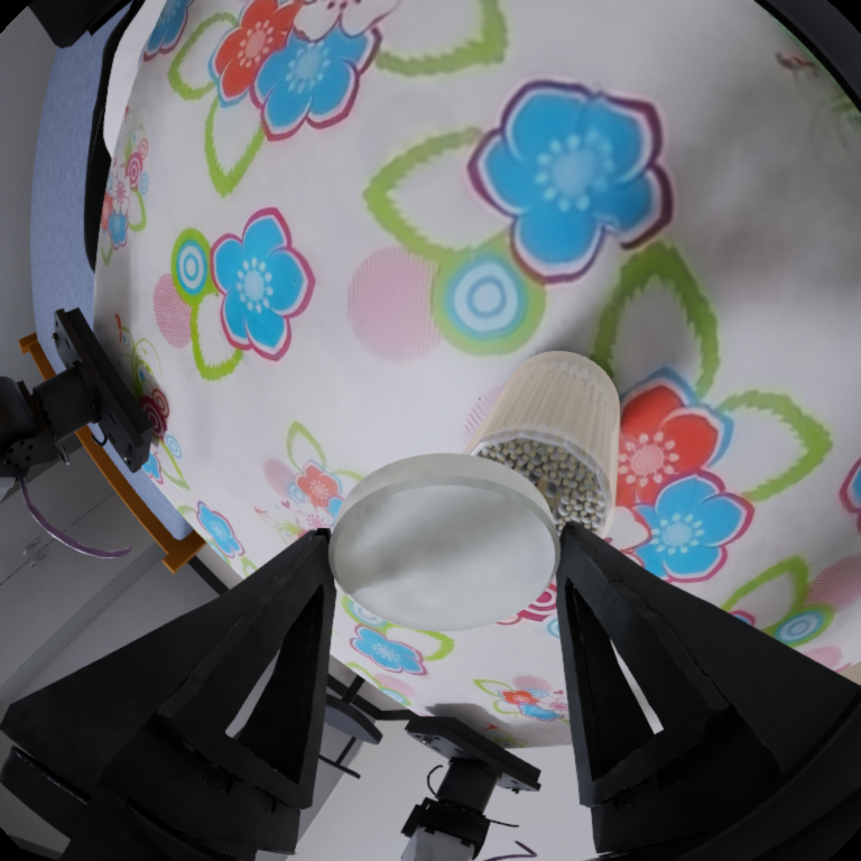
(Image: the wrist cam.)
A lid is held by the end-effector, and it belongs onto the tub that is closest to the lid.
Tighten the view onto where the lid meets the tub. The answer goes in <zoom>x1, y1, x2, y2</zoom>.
<zoom>250, 360, 700, 810</zoom>
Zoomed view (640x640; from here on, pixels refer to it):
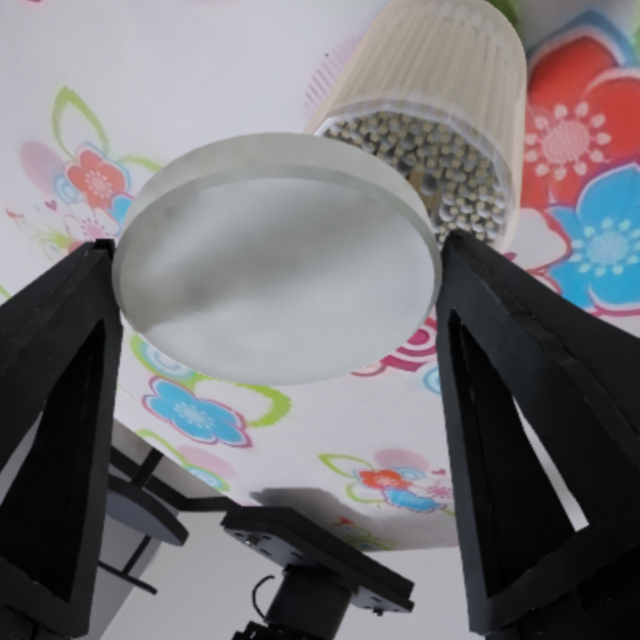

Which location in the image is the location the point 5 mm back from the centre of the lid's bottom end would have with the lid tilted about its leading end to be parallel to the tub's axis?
(266, 283)

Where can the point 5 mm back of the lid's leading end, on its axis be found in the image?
(278, 284)

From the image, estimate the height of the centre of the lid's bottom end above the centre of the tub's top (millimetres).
32.0

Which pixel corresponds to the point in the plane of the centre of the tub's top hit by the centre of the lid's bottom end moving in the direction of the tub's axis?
(333, 163)

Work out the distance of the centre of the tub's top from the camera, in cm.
12.7 cm

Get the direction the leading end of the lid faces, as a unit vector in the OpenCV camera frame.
[0.01, -0.49, 0.87]

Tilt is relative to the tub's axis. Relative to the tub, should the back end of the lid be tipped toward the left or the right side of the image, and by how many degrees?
Toward the left side, 22 degrees

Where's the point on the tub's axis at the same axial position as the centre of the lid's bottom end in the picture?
(357, 315)

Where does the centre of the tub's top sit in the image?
(398, 206)

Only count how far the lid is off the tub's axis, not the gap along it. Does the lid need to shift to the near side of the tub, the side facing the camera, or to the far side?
far

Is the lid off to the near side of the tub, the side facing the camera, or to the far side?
near

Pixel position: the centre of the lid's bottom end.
(277, 263)

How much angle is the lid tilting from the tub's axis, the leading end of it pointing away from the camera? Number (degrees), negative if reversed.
7

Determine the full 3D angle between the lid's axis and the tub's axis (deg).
23
